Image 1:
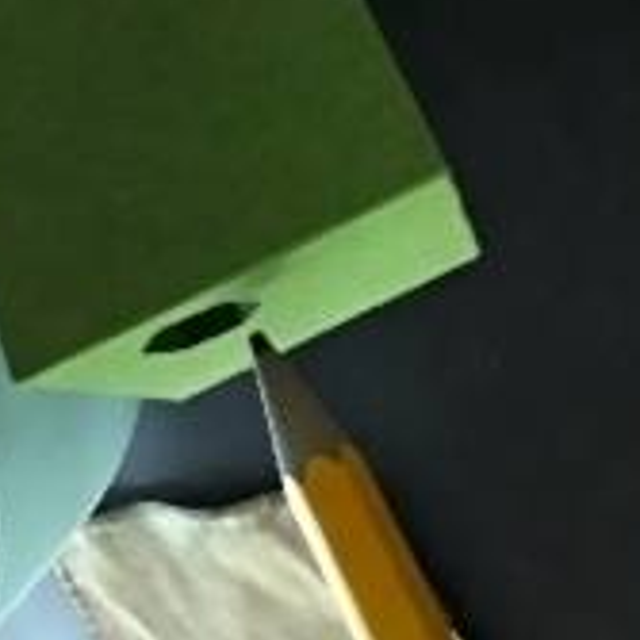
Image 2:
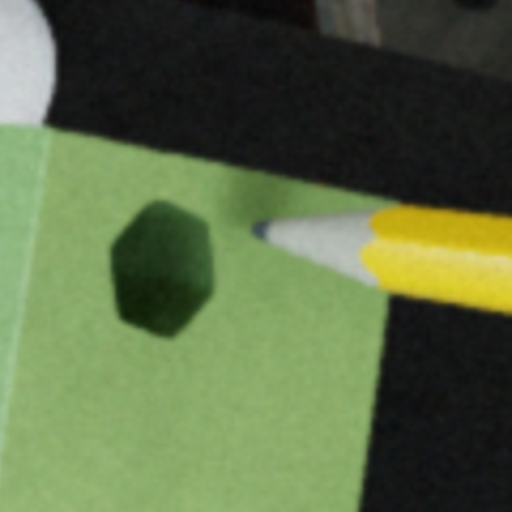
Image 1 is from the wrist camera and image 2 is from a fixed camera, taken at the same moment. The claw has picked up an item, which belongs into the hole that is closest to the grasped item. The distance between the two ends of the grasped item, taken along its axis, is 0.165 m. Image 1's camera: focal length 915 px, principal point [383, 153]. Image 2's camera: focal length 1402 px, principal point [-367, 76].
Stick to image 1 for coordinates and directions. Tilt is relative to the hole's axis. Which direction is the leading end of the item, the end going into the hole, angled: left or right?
left
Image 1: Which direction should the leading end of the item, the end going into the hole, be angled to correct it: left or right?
right
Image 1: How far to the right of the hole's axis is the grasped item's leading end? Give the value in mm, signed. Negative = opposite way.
4.7
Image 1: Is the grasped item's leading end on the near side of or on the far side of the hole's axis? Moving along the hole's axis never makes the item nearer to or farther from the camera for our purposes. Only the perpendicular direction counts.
near side
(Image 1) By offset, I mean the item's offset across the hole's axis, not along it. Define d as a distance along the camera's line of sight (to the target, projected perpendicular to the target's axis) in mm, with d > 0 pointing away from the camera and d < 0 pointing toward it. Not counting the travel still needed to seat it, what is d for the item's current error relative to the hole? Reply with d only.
-6.9
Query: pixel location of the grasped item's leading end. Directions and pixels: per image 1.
[253, 333]
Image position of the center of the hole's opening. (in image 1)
[202, 327]
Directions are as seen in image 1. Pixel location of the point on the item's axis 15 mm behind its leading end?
[322, 471]
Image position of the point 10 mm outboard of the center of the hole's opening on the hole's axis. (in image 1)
[235, 415]
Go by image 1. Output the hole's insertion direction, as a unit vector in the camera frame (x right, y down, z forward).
[-0.41, -0.85, 0.34]
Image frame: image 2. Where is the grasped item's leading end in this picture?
[254, 228]
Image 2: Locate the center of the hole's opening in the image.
[163, 269]
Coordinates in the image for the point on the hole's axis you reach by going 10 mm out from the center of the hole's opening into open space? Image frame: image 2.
[242, 284]
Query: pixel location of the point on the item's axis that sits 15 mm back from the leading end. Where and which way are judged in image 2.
[399, 249]
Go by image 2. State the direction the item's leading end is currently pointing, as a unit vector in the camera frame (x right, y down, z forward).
[-0.44, -0.02, 0.90]
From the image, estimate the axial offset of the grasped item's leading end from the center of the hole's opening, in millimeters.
4.3
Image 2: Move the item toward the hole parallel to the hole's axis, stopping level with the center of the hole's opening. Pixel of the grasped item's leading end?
[220, 224]
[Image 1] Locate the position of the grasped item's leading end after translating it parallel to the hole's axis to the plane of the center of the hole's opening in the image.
[238, 294]
